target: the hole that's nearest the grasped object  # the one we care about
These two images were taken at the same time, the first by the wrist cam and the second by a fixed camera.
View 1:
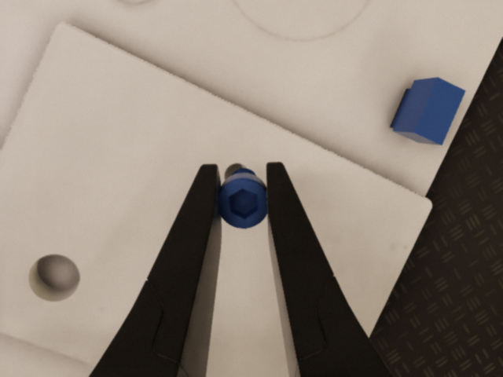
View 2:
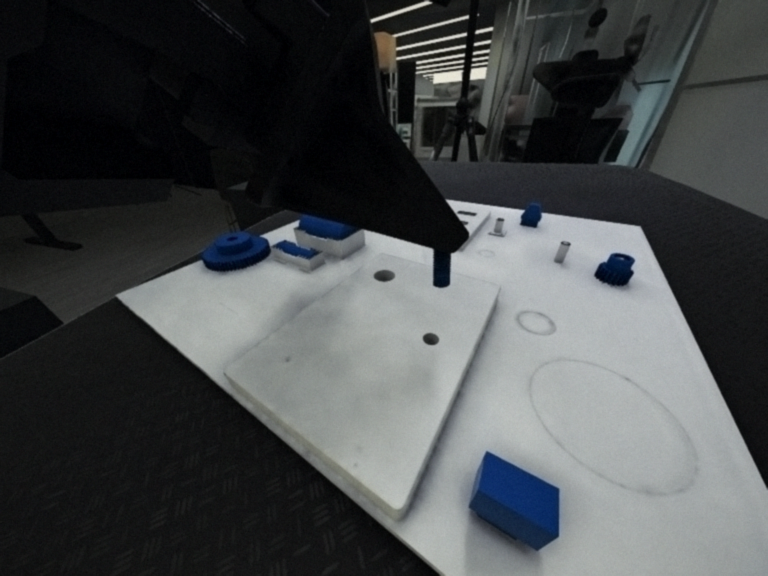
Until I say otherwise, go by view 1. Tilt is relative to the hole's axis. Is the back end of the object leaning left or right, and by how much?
Left, 9°

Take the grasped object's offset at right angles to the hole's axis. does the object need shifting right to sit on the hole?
yes

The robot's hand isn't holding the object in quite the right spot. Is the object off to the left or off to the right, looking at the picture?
It's off to the left.

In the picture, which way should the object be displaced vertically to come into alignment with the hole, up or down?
Down

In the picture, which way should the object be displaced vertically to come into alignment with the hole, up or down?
Down

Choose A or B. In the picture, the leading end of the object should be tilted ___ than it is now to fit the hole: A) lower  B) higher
A

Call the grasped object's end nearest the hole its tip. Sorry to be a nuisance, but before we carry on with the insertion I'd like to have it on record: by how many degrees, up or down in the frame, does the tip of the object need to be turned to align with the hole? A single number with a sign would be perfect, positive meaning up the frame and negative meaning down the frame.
-4°
